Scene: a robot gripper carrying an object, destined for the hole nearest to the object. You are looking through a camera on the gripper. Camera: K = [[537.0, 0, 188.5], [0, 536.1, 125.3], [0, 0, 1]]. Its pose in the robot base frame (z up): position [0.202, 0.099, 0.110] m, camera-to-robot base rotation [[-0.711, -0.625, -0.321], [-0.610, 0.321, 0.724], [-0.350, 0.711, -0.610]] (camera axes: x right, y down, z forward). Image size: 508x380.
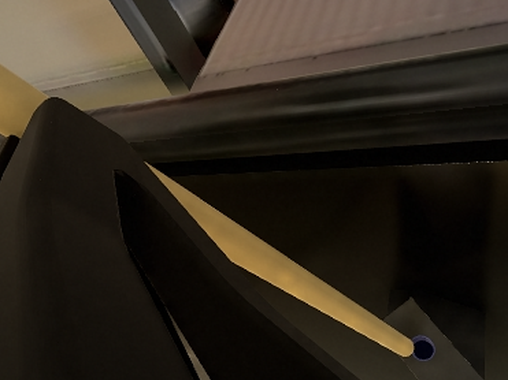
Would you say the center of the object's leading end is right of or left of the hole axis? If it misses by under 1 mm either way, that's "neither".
left
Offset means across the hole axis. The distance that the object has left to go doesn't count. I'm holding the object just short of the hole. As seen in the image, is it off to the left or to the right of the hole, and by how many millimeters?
To the left, 4.3 mm
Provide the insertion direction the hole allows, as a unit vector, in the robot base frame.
[-0.79, 0.50, -0.37]
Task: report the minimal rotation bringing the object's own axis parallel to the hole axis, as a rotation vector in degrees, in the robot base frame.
[2, -9, -17]
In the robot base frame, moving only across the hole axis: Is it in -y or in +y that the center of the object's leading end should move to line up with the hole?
-y
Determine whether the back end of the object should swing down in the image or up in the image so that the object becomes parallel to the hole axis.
down
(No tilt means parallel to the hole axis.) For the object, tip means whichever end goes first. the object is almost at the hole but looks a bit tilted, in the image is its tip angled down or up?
its tip is angled down.
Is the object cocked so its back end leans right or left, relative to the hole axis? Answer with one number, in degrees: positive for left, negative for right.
+16
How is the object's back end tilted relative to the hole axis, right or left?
left
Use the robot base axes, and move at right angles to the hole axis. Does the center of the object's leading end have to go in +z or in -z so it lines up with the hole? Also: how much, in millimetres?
1.0 mm -z
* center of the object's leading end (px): [405, 347]
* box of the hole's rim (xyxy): [410, 336, 433, 359]
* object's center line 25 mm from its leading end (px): [370, 326]
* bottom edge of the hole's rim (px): [424, 359]
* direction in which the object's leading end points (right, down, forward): [0.62, 0.48, 0.61]
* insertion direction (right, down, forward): [0.39, 0.39, 0.84]
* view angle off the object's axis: 23 degrees
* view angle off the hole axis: 2 degrees
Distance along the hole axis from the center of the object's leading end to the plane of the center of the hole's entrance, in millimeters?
Can't tell exactly from nearly end-on: probably 0 to 16 mm. A side view would help.
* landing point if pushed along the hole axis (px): [406, 348]
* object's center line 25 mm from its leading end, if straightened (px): [401, 343]
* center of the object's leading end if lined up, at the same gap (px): [421, 347]
